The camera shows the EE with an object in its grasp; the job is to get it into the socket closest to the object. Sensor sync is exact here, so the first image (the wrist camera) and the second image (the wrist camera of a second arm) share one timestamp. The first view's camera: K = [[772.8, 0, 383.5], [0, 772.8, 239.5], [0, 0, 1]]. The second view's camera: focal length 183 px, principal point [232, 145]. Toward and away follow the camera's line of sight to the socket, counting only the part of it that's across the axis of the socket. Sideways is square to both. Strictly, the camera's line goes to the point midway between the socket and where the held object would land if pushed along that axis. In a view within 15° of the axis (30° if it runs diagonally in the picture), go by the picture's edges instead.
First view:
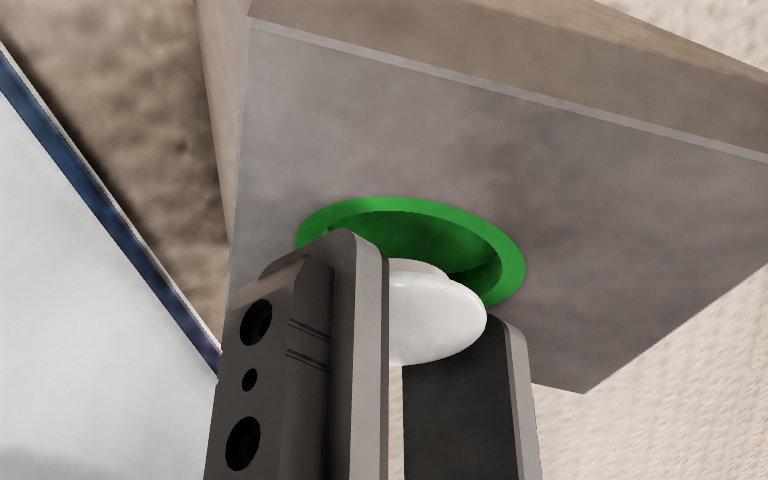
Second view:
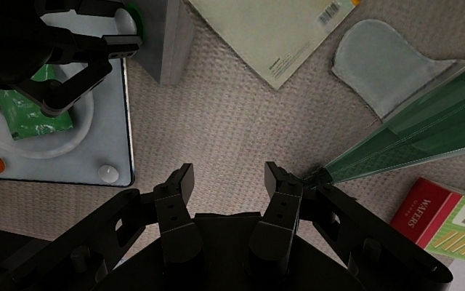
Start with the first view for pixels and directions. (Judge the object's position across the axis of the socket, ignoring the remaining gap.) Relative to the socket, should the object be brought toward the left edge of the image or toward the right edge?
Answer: It should be brought toward the right edge.
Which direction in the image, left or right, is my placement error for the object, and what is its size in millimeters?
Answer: Left, 1.9 mm
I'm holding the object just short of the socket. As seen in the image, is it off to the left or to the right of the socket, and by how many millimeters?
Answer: To the left, 1.9 mm
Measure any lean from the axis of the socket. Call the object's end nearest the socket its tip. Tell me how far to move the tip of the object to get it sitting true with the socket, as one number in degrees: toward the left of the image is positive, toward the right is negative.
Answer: -9°
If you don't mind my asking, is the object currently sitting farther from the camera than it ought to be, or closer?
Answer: farther
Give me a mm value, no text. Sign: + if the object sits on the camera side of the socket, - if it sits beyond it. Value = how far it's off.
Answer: -1.6
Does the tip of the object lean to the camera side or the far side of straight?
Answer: It leans to the far side, by 3°.
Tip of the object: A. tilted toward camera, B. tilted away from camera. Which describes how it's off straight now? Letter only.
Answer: B
